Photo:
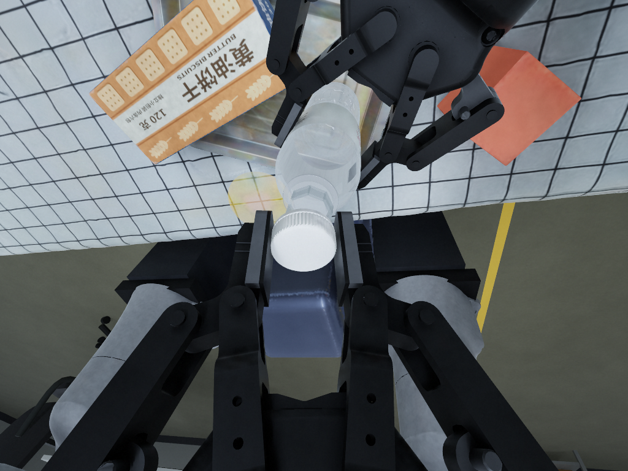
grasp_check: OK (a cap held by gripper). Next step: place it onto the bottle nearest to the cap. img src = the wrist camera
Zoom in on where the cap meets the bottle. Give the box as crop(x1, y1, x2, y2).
crop(250, 180, 350, 280)
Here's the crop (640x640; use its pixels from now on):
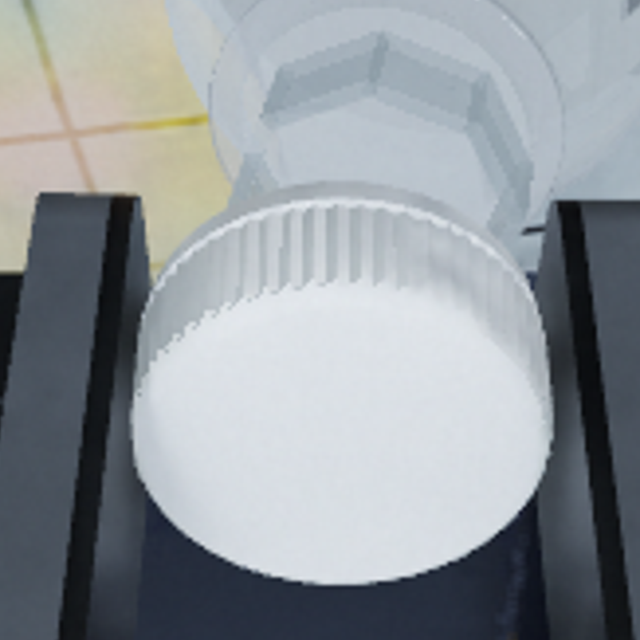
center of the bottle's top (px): [375, 213]
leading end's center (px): [342, 337]
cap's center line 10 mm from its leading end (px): [341, 432]
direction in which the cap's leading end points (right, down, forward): [-0.02, -0.67, 0.74]
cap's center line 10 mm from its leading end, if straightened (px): [320, 424]
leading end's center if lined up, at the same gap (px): [345, 330]
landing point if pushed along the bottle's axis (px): [372, 219]

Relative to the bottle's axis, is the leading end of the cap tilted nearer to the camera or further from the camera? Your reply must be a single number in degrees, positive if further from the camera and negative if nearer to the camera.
-2.3

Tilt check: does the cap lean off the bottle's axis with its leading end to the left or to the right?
left
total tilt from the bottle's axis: 9.5°
